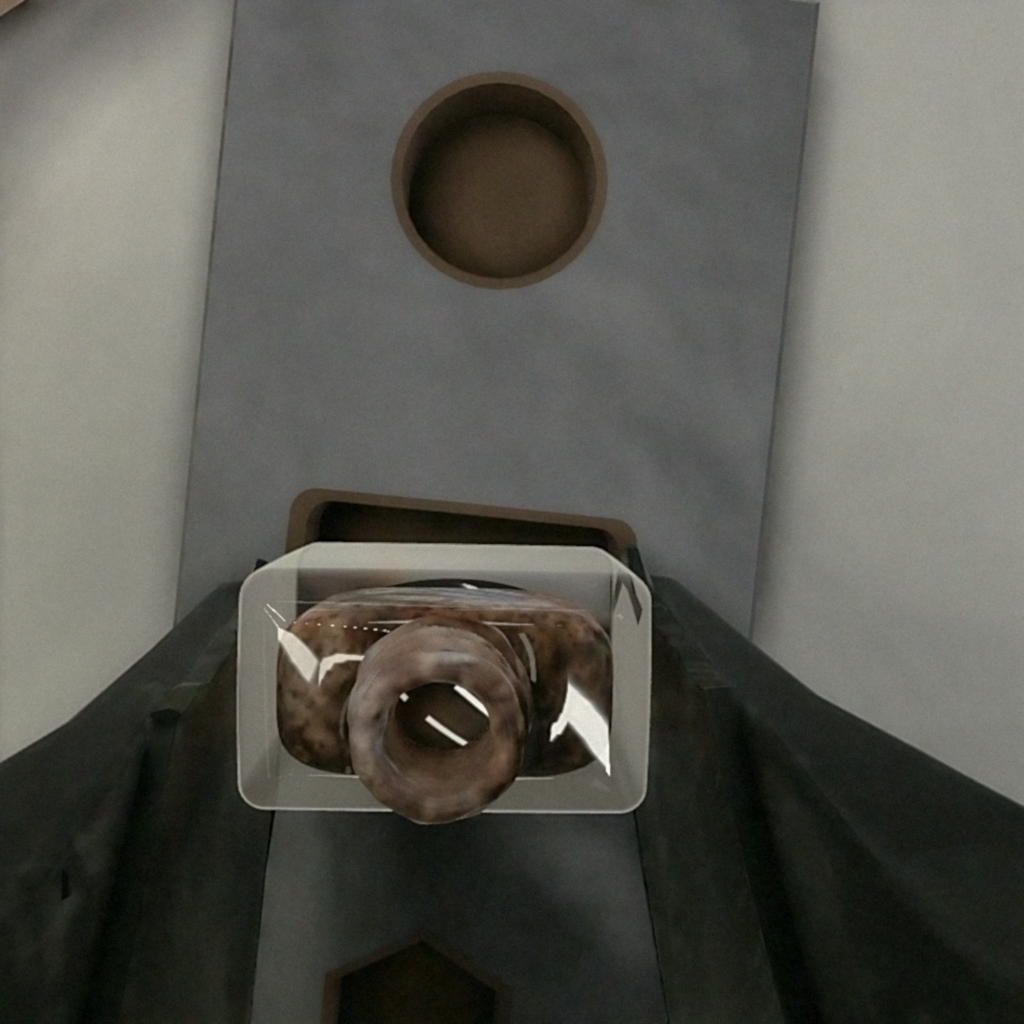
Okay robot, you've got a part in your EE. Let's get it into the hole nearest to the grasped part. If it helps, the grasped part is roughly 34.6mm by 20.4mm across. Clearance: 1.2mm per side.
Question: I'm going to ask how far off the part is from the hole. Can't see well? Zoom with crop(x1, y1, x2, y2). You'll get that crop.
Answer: crop(120, 360, 710, 950)
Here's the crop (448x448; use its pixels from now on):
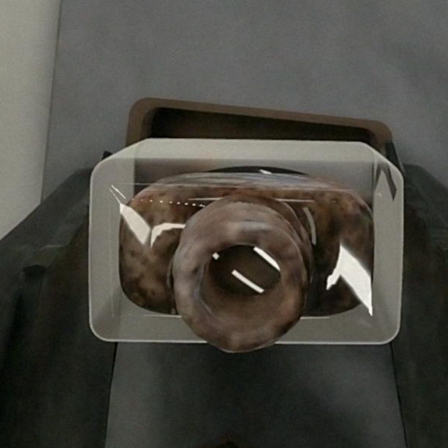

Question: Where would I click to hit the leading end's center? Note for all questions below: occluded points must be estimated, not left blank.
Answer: (254, 208)

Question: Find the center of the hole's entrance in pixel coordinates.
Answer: (255, 190)

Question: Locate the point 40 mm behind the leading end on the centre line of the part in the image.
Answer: (242, 273)

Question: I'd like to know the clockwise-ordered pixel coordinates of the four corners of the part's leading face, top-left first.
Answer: (136, 137), (373, 141), (370, 278), (135, 275)

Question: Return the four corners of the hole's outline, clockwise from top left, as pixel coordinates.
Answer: (142, 104), (381, 129), (365, 274), (128, 251)

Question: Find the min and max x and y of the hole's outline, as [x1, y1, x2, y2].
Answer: [128, 104, 381, 274]

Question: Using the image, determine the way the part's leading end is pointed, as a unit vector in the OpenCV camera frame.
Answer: [-0.02, -0.05, 1.00]

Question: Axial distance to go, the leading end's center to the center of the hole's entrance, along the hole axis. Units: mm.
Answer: Can't tell exactly from nearly end-on: about 3 to 17 mm. A look from the side would settle it.

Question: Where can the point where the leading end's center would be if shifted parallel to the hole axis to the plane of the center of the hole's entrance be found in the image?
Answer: (255, 201)

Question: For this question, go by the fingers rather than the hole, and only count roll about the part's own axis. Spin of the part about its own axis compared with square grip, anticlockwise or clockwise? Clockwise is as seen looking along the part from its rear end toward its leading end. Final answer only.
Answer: clockwise

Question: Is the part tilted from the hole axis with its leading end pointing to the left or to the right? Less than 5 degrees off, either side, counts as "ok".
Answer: ok

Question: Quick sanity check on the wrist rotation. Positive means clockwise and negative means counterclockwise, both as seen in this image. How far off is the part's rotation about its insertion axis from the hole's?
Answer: -5°

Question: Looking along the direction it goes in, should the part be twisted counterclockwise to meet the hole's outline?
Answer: No.

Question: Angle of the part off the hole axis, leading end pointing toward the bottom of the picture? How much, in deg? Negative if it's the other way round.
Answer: -2

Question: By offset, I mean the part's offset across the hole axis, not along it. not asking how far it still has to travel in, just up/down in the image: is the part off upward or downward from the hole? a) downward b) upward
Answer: a

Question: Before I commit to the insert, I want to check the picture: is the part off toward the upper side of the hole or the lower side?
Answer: It's off toward the lower side in the picture.
